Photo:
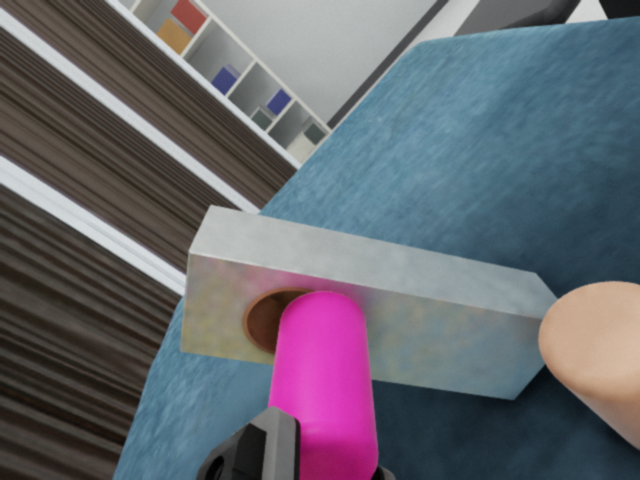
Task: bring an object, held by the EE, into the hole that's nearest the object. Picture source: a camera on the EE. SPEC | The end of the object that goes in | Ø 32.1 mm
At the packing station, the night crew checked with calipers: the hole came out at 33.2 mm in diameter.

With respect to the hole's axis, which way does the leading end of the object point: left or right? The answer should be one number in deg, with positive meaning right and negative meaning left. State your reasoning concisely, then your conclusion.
Leading end at x=322, y=325
50 mm back along its center line: x=326, y=459
If it were straight, that would be at x=329, y=467
The difference has a component of 3.5 px left
At about 3.92 px/mm, that's 3.5 / 3.92 = 0.9 mm
Its rear end leans asin(0.9 / 50) = 1° that way, so its leading end points right
Answer: 1
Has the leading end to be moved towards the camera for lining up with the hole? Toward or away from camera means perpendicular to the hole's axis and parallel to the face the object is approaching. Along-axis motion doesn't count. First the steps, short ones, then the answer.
Leading end at x=322, y=325, hole at x=291, y=324
Gap along the axis ≈ 1.8 mm
Pushed straight in, it lands at x=322, y=321
Its miss has a component of 2.4 px towards the camera
Scale that way ≈ 1.93 px/mm
Offset = 2.4 / 1.93 = 1.2 mm
Answer: No
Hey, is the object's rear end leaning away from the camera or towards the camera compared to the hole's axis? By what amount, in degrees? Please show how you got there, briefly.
Leading end at x=322, y=325
50 mm back along its center line: x=326, y=459
If it were straight, that would be at x=329, y=467
The difference has a component of 7.4 px towards the camera
At about 2.05 px/mm, that's 7.4 / 2.05 = 3.6 mm
Its rear end leans asin(3.6 / 50) = 4° that way, so its leading end points away from the camera
Answer: Towards, 4 degrees
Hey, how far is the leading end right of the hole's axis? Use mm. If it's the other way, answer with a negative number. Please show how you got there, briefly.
Leading end at x=322, y=325, hole at x=291, y=324
Gap along the axis ≈ 1.8 mm
Pushed straight in, it lands at x=322, y=321
Its miss has a component of 31.1 px right
Scale that way ≈ 2.67 px/mm
Offset = 31.1 / 2.67 = 11.6 mm
Answer: 11.6
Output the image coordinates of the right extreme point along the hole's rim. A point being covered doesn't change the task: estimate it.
x=335, y=324
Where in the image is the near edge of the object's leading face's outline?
x=323, y=290
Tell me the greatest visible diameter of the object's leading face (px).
86 px
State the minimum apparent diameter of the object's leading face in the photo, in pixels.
66 px
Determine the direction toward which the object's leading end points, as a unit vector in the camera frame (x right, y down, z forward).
[-0.01, -0.47, 0.88]
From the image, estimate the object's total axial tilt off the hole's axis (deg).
4 degrees
